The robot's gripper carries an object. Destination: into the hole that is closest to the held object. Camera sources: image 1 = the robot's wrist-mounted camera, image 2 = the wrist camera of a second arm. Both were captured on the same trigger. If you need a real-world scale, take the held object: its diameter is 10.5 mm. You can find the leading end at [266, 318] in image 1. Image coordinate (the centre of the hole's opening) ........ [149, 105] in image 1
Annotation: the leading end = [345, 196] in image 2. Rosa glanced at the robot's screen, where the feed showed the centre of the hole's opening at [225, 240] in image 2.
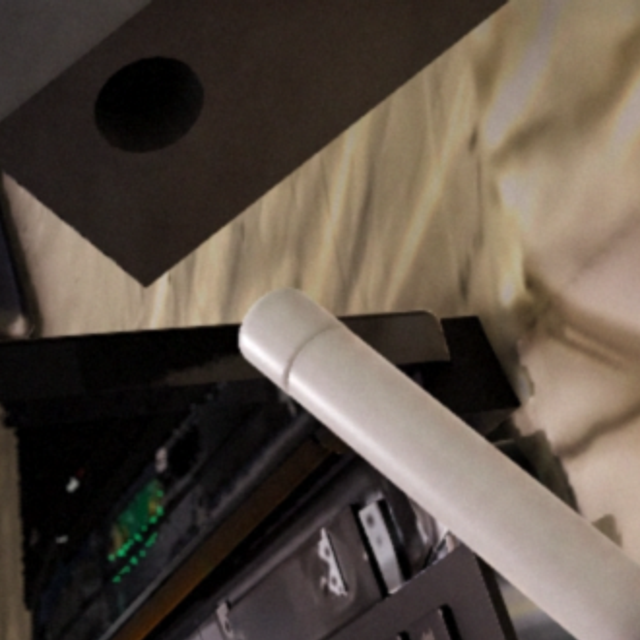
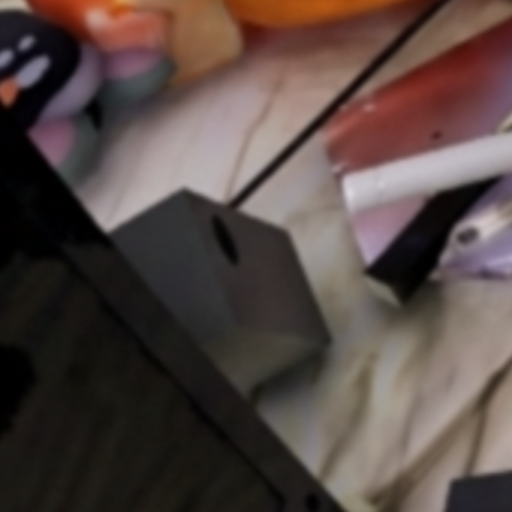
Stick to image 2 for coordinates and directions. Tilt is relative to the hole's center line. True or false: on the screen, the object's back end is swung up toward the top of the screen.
False

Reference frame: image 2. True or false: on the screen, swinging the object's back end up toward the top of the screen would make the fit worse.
False
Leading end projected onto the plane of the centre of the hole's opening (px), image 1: [158, 147]
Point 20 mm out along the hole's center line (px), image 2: [289, 204]
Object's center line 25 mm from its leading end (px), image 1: [410, 437]
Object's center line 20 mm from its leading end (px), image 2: [418, 176]
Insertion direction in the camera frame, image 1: [-0.51, -0.67, 0.54]

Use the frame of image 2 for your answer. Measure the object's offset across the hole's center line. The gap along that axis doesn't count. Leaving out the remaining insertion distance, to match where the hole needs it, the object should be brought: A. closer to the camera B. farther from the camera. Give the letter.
B

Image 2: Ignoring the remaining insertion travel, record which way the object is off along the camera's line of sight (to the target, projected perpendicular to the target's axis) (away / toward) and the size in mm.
Toward, 4.7 mm

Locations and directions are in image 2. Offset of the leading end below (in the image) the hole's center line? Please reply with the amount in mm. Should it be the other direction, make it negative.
5.2

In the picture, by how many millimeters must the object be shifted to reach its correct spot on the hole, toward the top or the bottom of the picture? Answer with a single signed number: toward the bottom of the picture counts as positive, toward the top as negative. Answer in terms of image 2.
-5.2 mm
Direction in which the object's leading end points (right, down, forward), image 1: [-0.73, -0.56, 0.39]

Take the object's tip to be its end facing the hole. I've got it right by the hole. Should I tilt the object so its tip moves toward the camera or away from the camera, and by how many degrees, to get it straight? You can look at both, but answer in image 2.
Tip away from the camera, 11.1°
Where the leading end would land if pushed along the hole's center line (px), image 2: [229, 260]
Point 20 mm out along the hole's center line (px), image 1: [209, 197]
